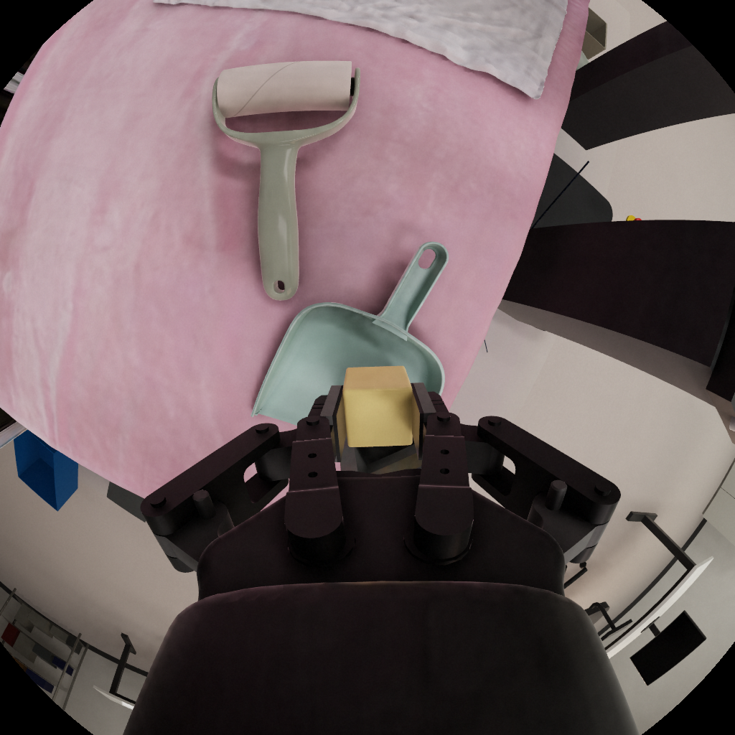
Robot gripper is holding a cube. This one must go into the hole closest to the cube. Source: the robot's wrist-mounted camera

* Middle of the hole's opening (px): (383, 447)
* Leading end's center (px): (379, 431)
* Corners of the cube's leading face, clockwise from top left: (351, 417), (405, 415), (412, 446), (347, 449)
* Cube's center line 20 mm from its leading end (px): (378, 397)
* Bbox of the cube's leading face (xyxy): [347, 415, 412, 449]
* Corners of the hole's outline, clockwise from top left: (353, 443), (404, 419), (419, 451), (358, 478)
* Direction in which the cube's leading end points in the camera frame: [0.05, 0.95, 0.32]
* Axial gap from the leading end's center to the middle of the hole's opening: 11.2 mm
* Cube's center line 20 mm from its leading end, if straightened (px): (363, 401)
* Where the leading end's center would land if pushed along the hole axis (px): (387, 446)
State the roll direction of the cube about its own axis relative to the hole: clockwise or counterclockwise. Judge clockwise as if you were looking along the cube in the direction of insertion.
Clockwise
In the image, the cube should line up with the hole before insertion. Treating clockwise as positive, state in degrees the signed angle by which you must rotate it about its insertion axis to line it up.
-7°
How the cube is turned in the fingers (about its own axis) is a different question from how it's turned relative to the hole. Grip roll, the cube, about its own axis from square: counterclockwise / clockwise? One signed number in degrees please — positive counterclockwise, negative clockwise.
1
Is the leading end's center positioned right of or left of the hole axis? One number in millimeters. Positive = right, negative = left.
2.1
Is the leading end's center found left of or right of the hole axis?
Right
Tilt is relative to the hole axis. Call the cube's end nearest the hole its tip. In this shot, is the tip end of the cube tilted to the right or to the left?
It's tilted to the left.
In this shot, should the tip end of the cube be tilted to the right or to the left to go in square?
It should be tilted to the right.
